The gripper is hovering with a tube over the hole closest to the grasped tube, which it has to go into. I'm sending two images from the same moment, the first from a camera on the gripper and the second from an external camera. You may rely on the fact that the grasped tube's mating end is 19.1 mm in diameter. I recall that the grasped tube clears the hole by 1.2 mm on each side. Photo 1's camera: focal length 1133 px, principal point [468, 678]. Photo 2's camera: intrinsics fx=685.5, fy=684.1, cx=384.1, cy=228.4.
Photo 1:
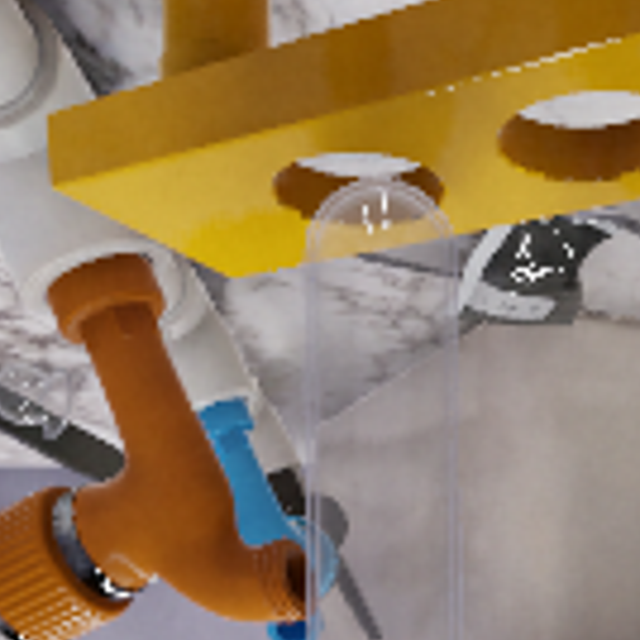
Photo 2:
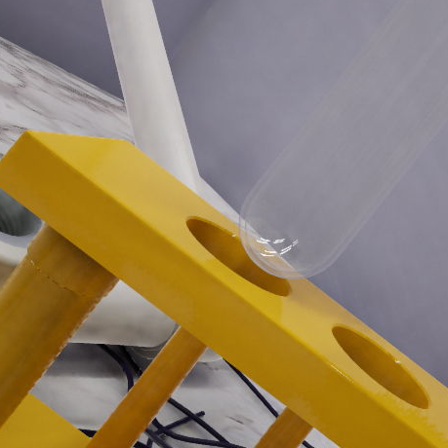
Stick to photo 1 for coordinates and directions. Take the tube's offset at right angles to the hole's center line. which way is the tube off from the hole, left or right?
right

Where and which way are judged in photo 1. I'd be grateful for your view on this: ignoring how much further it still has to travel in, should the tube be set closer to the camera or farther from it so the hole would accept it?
farther
